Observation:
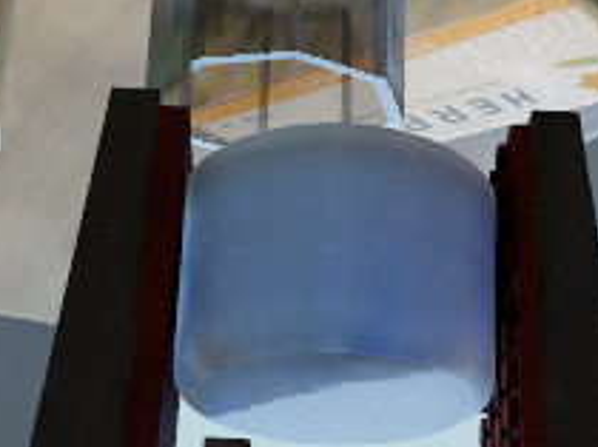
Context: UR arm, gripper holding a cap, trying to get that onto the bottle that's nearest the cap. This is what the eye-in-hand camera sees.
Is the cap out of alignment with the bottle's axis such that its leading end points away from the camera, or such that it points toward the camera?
away

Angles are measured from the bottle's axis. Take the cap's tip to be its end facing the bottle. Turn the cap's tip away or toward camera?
toward

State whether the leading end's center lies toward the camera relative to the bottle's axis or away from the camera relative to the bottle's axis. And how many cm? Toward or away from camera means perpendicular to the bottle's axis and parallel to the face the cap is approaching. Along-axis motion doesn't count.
0.41 cm away

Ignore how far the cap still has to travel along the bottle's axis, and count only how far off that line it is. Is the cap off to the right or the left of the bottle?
It's off to the right.

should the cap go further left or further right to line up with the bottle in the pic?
further left
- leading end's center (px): [339, 195]
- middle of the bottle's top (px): [276, 111]
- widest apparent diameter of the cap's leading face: 311 px
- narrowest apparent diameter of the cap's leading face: 145 px
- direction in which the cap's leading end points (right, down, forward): [0.03, -0.89, 0.45]
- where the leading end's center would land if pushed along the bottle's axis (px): [341, 130]
